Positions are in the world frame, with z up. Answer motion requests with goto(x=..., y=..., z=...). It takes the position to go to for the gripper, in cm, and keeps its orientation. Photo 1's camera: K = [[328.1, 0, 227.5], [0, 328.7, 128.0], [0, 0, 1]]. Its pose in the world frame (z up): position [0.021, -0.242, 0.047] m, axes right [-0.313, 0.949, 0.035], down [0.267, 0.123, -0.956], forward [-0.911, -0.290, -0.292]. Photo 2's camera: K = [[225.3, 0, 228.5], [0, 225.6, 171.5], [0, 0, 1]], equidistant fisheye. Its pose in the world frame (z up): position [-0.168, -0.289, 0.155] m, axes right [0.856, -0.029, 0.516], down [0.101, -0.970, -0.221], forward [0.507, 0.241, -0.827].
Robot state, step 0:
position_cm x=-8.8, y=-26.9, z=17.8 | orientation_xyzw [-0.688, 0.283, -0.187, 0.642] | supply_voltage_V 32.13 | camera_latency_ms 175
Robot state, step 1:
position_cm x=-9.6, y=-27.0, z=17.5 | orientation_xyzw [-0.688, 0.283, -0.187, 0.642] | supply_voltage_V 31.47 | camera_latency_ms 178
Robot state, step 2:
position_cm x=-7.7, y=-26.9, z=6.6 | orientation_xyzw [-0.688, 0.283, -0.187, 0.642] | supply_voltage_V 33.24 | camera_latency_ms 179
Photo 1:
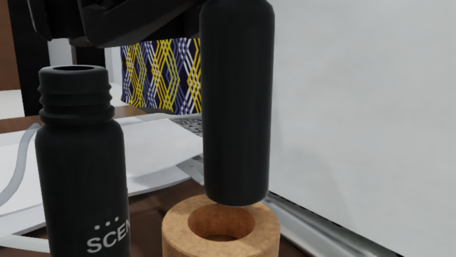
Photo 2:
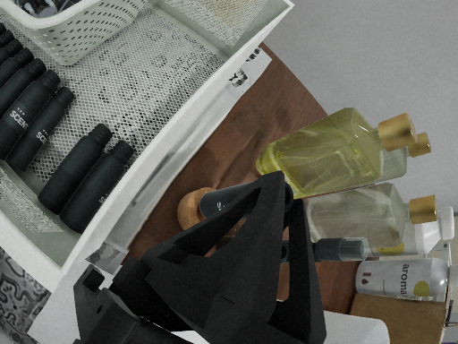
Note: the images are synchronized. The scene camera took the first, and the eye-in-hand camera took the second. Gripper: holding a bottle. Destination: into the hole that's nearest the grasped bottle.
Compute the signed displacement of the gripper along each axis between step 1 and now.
x=1.9, y=0.1, z=-10.9

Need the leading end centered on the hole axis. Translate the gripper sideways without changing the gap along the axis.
goto(x=-7.3, y=-27.3, z=6.6)
